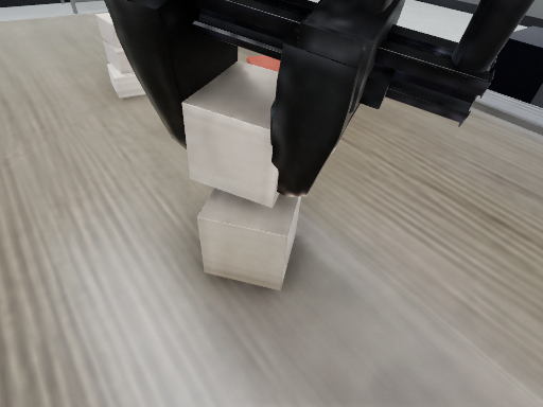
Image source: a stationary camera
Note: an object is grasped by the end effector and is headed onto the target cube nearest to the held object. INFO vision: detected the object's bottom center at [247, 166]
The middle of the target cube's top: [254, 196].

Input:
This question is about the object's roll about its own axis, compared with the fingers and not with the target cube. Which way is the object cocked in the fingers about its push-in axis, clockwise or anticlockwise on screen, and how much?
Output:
anticlockwise, 6°
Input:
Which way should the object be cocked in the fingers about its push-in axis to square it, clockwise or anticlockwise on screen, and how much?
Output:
clockwise, 6°
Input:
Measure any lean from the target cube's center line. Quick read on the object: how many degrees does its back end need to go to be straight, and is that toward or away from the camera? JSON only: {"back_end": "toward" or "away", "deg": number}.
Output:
{"back_end": "away", "deg": 7}
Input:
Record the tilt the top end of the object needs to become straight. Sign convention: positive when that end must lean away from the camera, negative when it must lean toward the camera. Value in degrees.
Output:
7°
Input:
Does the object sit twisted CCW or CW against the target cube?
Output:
It sits twisted 6° CW.
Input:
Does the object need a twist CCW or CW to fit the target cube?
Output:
It needs a 6° twist CCW.
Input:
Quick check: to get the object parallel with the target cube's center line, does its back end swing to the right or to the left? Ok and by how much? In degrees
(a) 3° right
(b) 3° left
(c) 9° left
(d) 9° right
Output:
b
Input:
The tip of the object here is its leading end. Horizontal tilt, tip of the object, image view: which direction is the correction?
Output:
Right
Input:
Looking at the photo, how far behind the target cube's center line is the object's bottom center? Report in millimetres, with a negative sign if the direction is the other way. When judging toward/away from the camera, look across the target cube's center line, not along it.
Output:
10
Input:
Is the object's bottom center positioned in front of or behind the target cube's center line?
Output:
Behind
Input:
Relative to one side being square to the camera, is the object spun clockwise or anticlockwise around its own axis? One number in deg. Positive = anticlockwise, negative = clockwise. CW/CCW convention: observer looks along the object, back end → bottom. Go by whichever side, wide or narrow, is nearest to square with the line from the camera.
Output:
-20
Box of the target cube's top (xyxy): [196, 164, 304, 236]
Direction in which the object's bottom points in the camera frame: [-0.11, 0.65, 0.75]
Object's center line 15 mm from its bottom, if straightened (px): [248, 127]
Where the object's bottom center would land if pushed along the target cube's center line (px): [247, 177]
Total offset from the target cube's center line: 11 mm
